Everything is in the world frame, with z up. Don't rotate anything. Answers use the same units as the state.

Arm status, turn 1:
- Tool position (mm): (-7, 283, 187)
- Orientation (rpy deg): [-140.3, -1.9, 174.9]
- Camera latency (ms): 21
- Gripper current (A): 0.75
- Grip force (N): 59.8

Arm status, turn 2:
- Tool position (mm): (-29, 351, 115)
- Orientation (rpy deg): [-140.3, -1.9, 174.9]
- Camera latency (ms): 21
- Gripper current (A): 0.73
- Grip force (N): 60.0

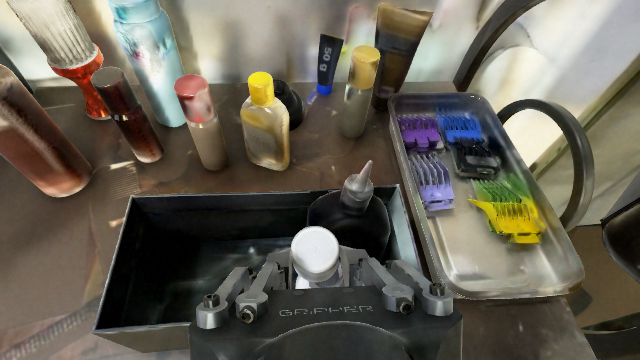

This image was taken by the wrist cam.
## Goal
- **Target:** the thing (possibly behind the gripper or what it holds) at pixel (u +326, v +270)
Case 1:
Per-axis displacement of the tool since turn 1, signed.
(-22, 68, -72)

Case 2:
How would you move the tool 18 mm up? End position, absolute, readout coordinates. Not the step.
(-29, 351, 133)
